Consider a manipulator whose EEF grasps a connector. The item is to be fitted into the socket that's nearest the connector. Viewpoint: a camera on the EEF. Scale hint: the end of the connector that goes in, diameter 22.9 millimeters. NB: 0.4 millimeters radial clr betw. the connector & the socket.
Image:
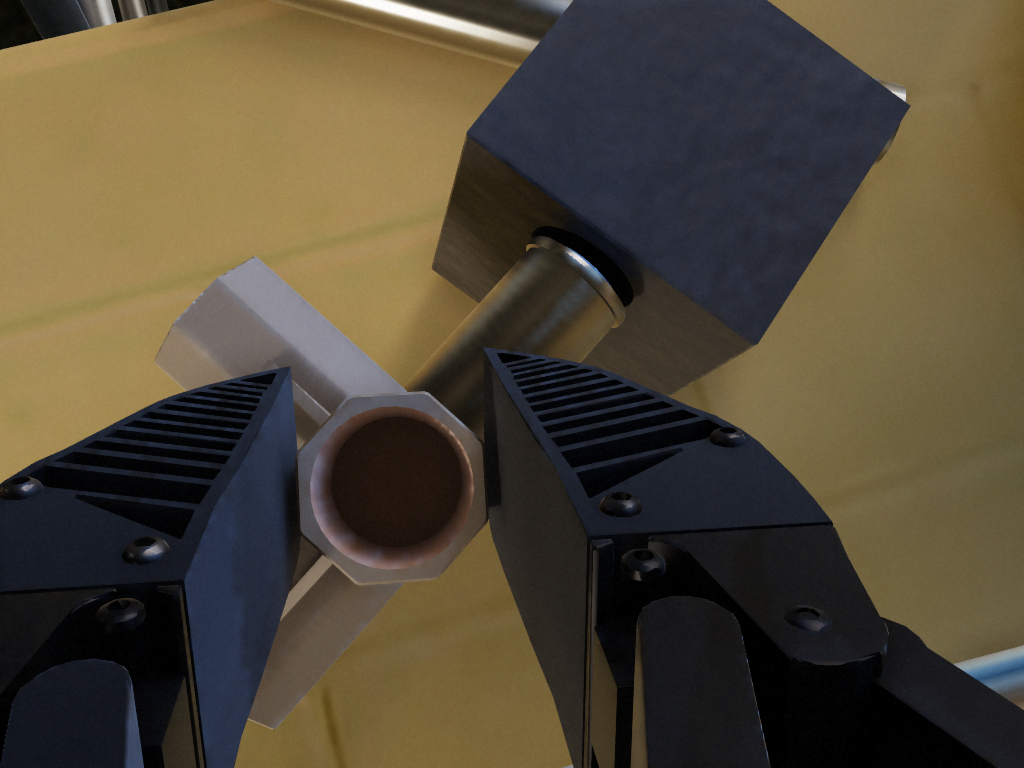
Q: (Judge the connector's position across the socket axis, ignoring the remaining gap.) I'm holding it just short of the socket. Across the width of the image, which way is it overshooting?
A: To the right.
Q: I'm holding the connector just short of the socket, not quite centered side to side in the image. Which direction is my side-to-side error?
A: Rightward.
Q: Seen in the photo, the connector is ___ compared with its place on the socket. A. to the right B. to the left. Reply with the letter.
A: A
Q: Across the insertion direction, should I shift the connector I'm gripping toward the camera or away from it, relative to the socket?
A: I should shift it away from the camera.
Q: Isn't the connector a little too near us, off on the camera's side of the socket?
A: Yes
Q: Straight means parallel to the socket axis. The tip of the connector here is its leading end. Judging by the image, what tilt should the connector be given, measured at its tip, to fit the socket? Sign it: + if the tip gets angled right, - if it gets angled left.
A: -6°
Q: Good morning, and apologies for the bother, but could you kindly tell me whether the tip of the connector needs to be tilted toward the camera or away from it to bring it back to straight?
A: Away
